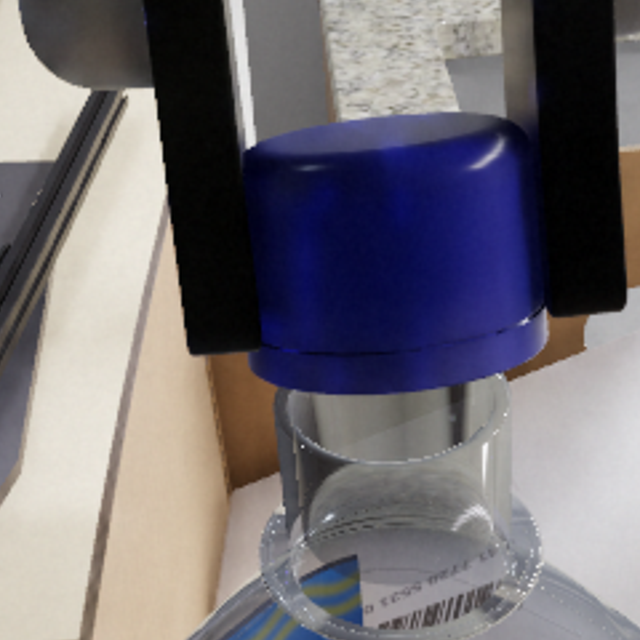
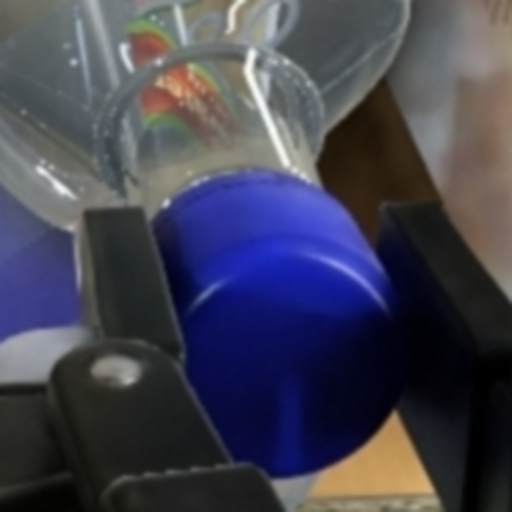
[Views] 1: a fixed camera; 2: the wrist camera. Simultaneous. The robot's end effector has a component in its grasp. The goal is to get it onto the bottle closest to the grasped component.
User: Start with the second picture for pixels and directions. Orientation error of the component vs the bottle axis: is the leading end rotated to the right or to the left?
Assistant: Left
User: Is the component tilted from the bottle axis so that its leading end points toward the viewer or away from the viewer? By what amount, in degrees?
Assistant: Away, 17°
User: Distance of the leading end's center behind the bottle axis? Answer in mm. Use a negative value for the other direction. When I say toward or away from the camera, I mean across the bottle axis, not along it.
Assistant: +1.7
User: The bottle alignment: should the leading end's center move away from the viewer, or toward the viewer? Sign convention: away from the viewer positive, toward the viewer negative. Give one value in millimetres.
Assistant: -1.7
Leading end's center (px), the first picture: [395, 349]
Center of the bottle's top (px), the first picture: [390, 398]
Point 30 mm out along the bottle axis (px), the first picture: [377, 141]
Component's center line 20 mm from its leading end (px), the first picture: [378, 155]
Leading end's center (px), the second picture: [248, 285]
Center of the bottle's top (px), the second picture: [234, 237]
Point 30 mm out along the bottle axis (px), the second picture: [279, 416]
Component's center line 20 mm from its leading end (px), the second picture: [279, 362]
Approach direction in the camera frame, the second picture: [-0.08, -0.56, 0.82]
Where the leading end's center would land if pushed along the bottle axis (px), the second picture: [238, 246]
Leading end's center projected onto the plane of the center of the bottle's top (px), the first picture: [398, 406]
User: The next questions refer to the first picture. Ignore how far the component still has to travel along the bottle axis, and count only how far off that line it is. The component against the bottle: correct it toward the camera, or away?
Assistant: away
